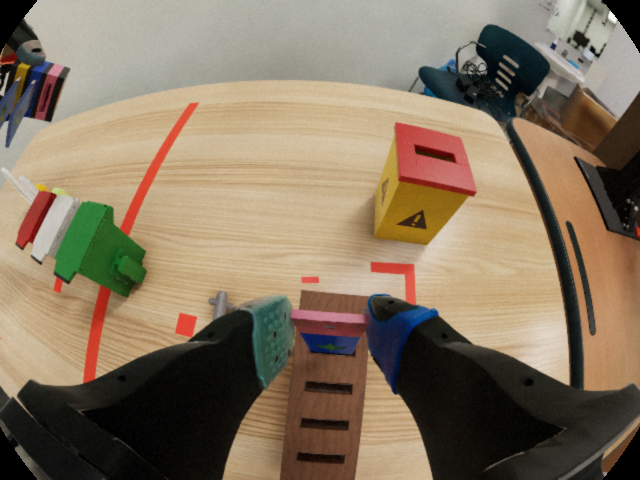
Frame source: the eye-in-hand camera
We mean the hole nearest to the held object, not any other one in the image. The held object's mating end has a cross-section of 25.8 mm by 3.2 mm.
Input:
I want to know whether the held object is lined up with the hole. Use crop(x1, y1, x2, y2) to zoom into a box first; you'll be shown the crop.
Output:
crop(280, 310, 380, 410)
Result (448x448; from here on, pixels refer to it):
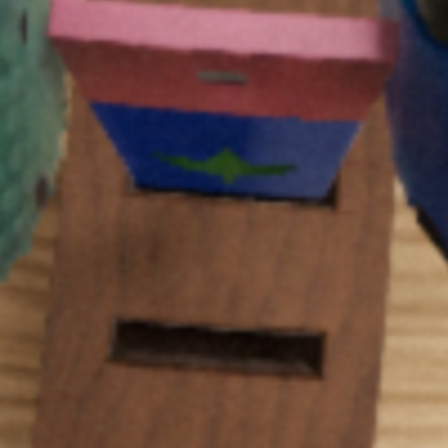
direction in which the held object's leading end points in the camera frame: [0.05, 0.55, 0.83]
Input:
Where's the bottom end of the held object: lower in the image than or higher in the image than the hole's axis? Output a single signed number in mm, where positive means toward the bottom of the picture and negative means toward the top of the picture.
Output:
0.3
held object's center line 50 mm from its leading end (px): (226, 104)
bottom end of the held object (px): (230, 181)
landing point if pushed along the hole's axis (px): (229, 181)
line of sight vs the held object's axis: 9 degrees
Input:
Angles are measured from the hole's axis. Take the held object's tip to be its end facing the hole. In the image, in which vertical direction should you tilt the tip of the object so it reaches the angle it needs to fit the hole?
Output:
Up
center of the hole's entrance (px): (231, 179)
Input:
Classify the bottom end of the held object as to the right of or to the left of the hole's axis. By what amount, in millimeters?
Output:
left, 0.3 mm
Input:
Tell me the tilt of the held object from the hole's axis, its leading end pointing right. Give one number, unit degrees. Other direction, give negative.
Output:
4
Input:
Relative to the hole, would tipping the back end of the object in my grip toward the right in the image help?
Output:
Yes
